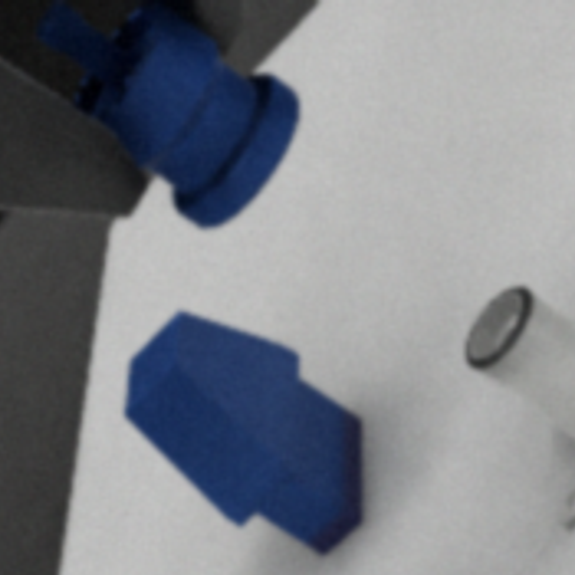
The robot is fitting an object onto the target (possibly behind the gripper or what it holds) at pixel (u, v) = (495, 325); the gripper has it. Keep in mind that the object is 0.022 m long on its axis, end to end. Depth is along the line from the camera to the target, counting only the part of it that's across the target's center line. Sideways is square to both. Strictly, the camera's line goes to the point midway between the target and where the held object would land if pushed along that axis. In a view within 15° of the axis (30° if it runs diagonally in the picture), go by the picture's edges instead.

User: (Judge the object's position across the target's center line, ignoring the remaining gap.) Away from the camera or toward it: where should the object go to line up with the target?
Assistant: Toward it
